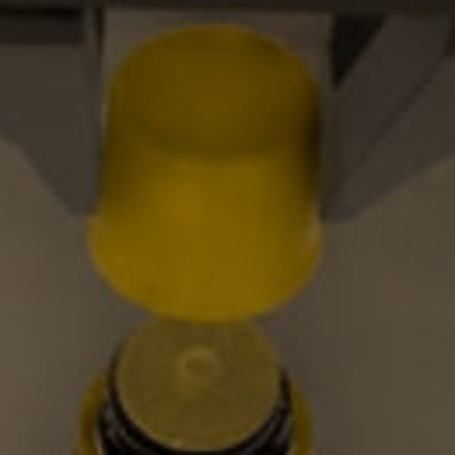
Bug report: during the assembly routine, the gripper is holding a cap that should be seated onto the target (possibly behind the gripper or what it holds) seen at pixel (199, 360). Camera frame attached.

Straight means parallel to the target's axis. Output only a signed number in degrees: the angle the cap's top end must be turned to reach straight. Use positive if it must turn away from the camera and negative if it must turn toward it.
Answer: -14
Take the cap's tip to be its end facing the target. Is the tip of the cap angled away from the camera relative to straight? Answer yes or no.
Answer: no
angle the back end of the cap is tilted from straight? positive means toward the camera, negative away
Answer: -14°
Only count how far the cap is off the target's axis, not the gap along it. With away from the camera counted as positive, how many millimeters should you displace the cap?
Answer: -7 mm
